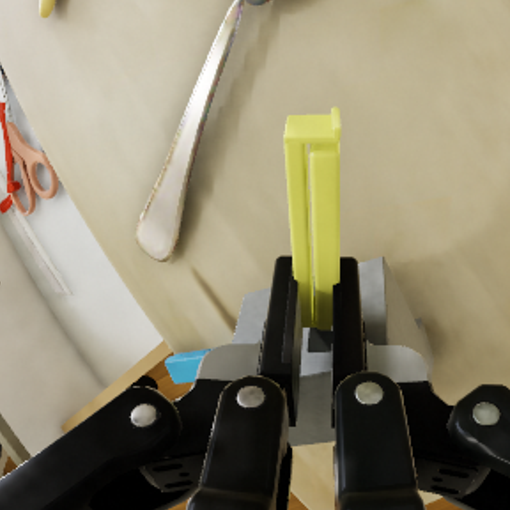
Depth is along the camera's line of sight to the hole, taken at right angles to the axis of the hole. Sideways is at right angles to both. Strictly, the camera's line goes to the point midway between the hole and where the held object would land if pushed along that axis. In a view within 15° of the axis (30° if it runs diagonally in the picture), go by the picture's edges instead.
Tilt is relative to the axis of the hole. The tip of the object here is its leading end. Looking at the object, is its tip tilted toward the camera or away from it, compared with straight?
away
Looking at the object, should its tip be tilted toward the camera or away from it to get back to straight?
toward
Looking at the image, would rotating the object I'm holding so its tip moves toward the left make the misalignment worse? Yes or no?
Yes
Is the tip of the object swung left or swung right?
It's swung left.
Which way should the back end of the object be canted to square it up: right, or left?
It should be canted left.
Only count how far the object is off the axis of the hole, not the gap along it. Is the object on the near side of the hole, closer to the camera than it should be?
Yes
